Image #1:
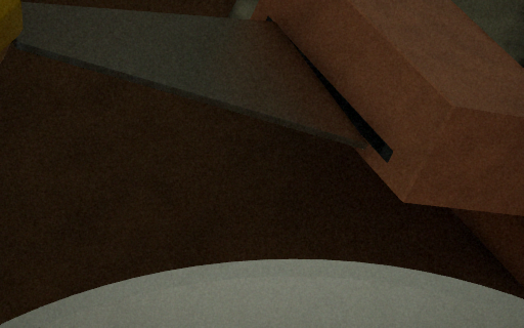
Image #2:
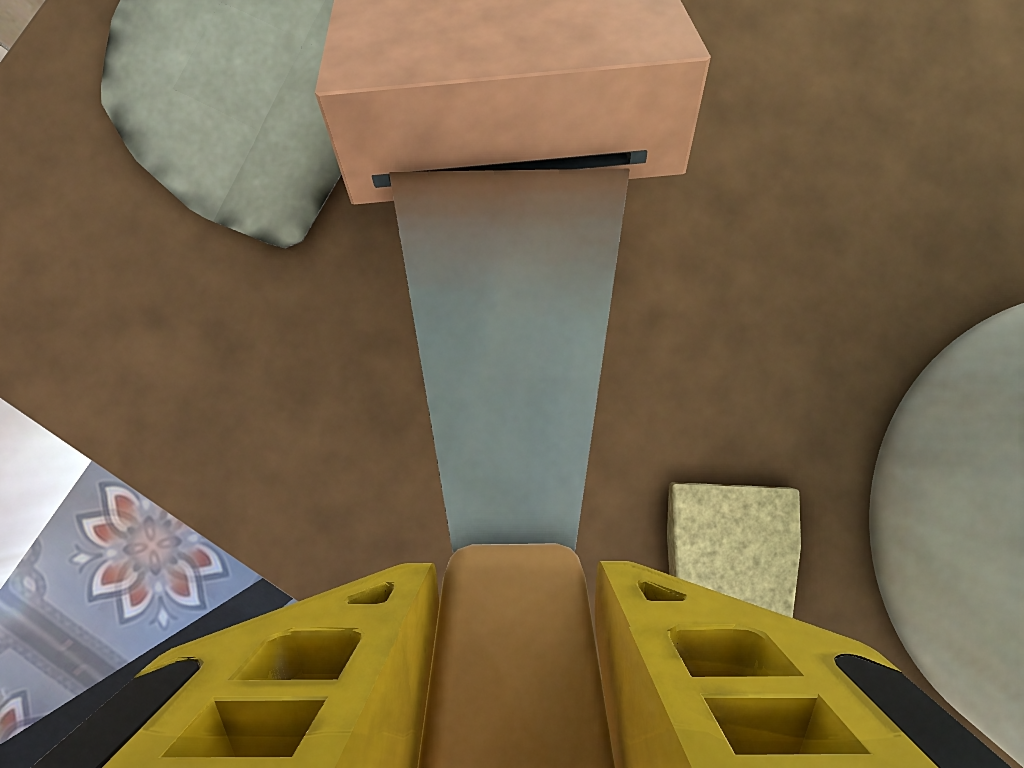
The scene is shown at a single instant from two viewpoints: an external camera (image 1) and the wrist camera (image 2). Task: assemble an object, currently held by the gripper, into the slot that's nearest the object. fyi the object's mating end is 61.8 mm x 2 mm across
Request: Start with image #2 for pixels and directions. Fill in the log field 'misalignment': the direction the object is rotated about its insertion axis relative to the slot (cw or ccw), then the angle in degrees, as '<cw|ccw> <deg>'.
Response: cw 2
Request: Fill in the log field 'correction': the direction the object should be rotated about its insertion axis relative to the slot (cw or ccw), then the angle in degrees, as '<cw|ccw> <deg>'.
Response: ccw 2
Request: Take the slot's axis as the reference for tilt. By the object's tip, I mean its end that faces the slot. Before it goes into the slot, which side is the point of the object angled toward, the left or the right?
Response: It's angled toward the right.
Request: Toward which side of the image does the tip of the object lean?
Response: Right
